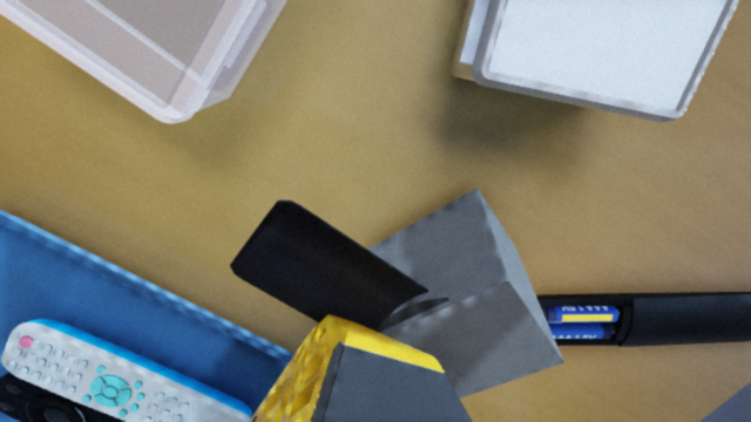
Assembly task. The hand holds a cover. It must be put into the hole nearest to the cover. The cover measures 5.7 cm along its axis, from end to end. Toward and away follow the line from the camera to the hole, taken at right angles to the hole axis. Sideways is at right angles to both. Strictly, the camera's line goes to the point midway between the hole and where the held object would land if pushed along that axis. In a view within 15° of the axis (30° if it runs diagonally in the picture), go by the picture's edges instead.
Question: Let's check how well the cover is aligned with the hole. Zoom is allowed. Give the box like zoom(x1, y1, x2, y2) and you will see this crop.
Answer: zoom(180, 70, 520, 410)
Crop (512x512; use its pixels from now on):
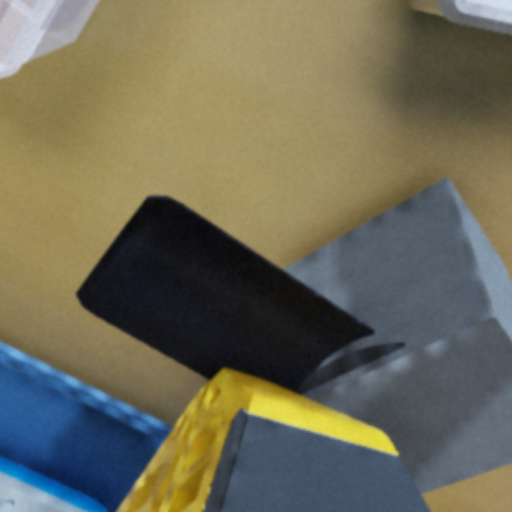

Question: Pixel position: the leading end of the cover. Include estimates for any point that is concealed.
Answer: (322, 368)

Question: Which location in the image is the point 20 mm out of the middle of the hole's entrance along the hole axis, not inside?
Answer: (293, 310)

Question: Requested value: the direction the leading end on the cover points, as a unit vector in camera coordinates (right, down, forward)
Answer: [0.79, 0.55, 0.28]

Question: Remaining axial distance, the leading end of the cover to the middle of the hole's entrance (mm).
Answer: 5.7 mm

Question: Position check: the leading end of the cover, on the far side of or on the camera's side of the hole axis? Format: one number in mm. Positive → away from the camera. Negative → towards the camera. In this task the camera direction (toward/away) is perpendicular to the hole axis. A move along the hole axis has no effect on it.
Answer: -4.6

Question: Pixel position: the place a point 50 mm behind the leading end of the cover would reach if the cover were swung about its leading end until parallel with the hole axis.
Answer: (188, 209)

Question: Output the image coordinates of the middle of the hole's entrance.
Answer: (339, 366)

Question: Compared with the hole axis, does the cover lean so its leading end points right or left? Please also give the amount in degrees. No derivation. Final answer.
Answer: right, 16.8°

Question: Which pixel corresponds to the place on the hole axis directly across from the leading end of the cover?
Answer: (326, 351)

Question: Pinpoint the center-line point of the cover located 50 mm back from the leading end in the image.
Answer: (141, 259)

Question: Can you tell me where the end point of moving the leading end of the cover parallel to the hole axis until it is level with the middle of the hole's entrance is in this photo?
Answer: (335, 384)

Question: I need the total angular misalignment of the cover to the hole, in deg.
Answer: 16.9°
